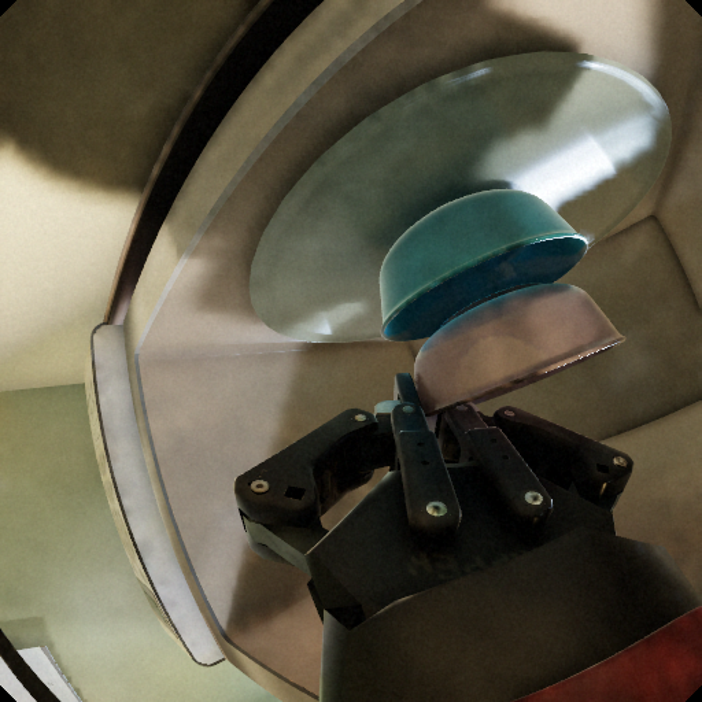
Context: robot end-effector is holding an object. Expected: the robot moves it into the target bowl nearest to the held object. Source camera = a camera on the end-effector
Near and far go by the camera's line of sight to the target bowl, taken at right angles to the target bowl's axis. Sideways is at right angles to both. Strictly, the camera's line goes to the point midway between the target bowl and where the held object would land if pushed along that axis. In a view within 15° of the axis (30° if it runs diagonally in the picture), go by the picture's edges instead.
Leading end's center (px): [493, 312]
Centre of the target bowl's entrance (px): [488, 296]
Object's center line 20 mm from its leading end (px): [508, 347]
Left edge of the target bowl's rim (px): [393, 340]
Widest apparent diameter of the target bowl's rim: 219 px
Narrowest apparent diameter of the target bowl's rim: 53 px
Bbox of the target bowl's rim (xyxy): [385, 237, 584, 340]
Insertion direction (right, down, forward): [-0.32, -0.92, 0.22]
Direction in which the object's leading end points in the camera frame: [-0.27, -0.92, 0.28]
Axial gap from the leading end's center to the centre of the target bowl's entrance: 7.1 mm
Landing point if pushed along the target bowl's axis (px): [488, 300]
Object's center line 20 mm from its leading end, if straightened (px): [508, 347]

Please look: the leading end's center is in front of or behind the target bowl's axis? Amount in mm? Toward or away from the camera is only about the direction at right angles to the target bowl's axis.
Hard to tell from this view: somewhere between 3.0 mm in front and 11.0 mm behind. I'd look again from closer, or from another side.

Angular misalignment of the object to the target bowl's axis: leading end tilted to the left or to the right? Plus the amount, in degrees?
1° right

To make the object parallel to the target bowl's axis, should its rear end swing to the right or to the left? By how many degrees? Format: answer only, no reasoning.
1° right

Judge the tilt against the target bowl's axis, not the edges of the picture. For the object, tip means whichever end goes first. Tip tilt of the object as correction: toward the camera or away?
As correction, the tip should be tilted 5° toward the camera.

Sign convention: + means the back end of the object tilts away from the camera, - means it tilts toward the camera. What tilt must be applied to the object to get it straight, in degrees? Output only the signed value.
+5
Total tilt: 5°
